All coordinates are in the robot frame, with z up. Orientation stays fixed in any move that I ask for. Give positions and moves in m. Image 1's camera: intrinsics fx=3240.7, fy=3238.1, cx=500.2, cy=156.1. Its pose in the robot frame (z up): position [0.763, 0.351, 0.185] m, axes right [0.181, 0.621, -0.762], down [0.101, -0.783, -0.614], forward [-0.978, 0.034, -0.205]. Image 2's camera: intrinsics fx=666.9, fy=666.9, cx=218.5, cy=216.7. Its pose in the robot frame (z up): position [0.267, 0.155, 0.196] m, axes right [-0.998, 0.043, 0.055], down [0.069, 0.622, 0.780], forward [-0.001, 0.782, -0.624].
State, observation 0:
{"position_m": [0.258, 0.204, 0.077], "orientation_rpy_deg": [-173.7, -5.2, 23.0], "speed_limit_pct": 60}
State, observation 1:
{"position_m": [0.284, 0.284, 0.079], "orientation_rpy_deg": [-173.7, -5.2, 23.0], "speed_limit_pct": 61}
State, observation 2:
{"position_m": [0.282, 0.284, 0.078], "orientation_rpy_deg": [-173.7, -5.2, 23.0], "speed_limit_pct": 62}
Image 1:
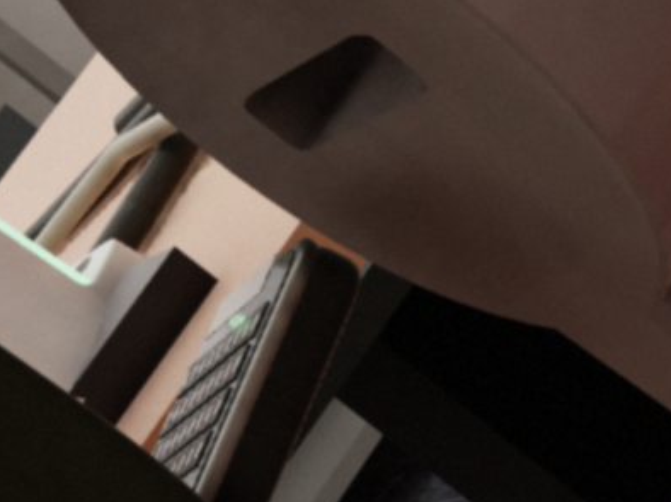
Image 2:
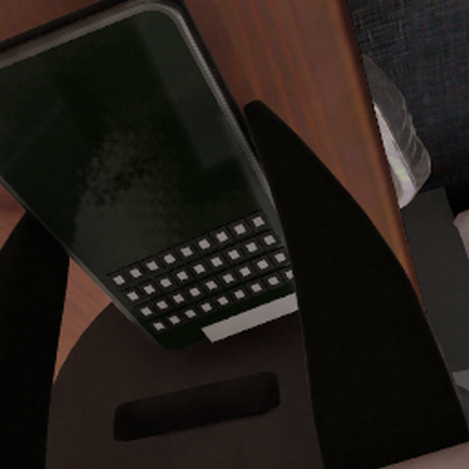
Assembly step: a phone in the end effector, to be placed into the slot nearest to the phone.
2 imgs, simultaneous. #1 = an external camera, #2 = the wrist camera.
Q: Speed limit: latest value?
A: 62%

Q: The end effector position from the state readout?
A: [0.282, 0.284, 0.078]

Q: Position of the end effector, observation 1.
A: [0.284, 0.284, 0.079]
